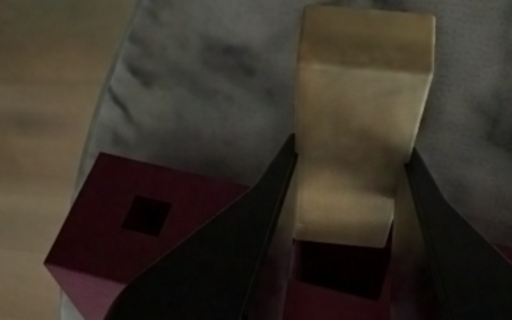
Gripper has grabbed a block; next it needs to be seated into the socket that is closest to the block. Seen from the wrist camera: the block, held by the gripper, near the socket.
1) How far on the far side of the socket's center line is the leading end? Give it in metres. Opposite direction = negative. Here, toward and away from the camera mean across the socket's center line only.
0.0100
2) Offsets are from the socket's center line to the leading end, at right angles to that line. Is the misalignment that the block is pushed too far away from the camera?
Yes
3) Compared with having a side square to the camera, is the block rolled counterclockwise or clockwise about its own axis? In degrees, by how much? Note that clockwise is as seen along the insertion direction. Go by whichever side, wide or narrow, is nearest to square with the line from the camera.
Counterclockwise, 3 degrees
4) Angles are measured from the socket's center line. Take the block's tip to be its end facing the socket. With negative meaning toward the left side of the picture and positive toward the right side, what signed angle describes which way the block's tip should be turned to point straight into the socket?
+3°
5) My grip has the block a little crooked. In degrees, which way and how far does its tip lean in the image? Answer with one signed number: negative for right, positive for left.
3°
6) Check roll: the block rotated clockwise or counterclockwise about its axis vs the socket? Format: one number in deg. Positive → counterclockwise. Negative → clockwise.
10
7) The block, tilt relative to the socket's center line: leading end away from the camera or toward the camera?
Away
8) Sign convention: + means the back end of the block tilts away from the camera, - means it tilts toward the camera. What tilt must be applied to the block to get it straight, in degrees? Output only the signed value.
+3
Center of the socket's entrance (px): (337, 262)
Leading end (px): (340, 221)
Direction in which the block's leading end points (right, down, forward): [0.01, 0.43, 0.90]
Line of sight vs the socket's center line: 27 degrees
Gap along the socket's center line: 0.0051 m
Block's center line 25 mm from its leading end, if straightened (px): (342, 170)
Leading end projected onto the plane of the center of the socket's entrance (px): (340, 230)
